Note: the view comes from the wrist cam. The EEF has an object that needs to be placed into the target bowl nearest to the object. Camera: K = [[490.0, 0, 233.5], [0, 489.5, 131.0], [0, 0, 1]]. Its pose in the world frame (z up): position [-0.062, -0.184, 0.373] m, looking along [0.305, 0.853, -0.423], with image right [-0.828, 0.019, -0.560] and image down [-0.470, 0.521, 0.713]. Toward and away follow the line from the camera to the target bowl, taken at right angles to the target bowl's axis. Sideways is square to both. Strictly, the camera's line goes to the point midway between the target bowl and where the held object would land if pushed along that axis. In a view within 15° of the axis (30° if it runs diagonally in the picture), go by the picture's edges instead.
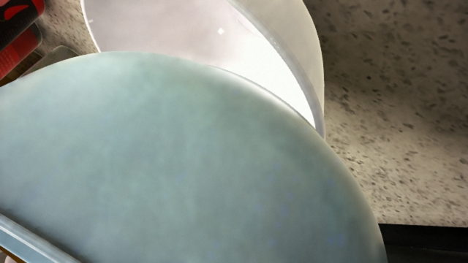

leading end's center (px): (241, 133)
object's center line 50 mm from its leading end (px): (175, 239)
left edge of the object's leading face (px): (156, 74)
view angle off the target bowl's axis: 63°
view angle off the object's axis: 65°
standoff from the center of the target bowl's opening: 12.4 mm
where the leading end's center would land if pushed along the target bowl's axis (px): (257, 111)
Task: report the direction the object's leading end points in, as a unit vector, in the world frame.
[0.09, -0.03, -1.00]
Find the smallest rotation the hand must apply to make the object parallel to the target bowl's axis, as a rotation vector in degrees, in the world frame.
[2, 5, 0]
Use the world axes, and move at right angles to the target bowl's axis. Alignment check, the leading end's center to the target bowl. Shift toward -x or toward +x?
+x
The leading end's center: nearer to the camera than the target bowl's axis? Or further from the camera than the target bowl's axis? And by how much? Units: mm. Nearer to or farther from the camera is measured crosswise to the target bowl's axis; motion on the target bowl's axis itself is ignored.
nearer, 16.2 mm
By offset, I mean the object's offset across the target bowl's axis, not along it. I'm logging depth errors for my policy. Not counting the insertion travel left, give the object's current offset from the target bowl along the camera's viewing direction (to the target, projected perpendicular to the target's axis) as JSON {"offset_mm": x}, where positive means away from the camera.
{"offset_mm": -16.2}
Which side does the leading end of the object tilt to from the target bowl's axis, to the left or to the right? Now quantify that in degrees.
left, 6°
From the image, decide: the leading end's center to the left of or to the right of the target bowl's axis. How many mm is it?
right, 29.6 mm
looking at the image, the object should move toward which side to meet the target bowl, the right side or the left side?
the left side
